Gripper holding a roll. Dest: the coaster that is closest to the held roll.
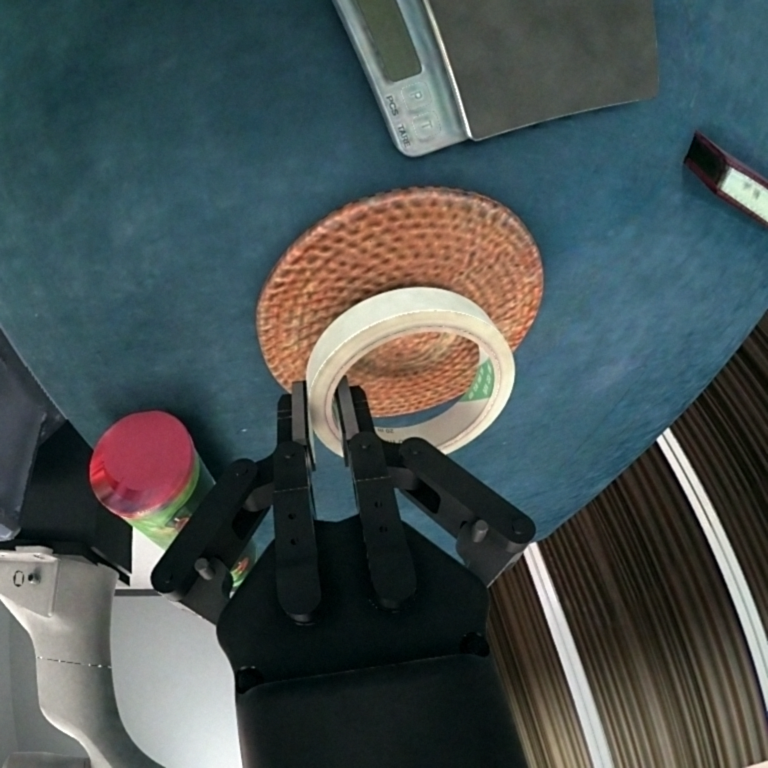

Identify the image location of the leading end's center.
[406, 374]
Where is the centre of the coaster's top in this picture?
[412, 329]
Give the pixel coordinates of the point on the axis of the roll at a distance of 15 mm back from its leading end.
[414, 395]
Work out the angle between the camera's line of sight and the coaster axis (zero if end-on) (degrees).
47°
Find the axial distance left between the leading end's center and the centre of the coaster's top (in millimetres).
26.1 mm
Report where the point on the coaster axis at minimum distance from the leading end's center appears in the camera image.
[427, 365]
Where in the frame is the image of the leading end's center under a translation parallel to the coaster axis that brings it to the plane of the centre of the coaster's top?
[393, 338]
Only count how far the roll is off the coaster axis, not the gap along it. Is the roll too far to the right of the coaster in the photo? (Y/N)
N
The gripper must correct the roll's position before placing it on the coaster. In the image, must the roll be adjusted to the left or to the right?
To the right
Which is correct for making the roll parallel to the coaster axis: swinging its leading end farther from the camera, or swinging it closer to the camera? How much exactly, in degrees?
closer, 10°
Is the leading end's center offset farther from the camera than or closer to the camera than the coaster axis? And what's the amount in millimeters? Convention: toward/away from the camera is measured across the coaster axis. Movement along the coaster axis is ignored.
farther, 1.0 mm
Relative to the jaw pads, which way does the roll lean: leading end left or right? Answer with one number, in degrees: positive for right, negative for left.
0
